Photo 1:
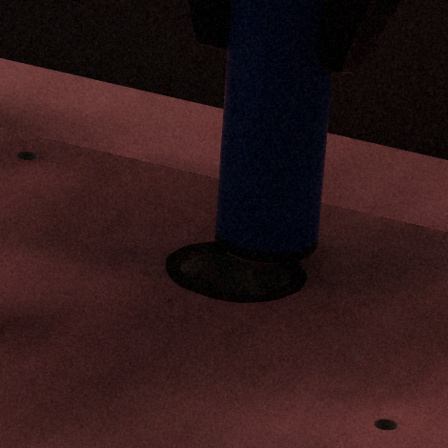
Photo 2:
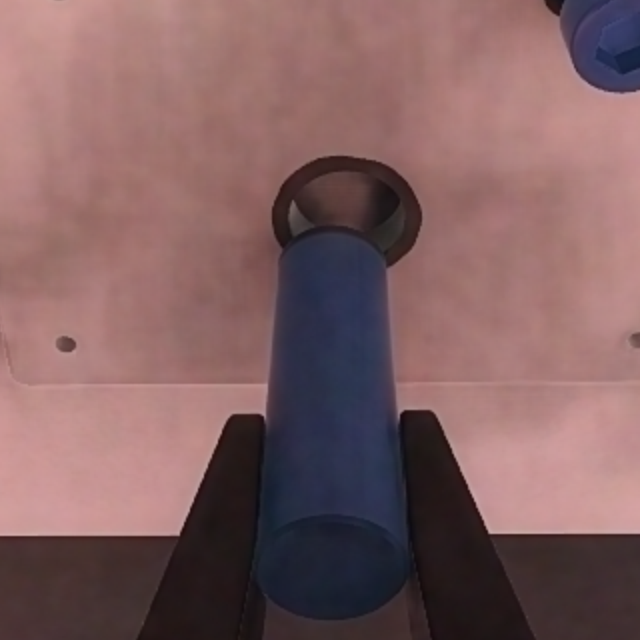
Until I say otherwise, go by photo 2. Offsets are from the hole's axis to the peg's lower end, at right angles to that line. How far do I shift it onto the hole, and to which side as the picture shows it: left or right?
2.1 mm to the right
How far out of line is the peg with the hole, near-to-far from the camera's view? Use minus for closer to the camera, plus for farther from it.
+6.8 mm
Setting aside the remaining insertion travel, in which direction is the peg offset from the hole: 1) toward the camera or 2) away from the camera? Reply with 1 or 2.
2
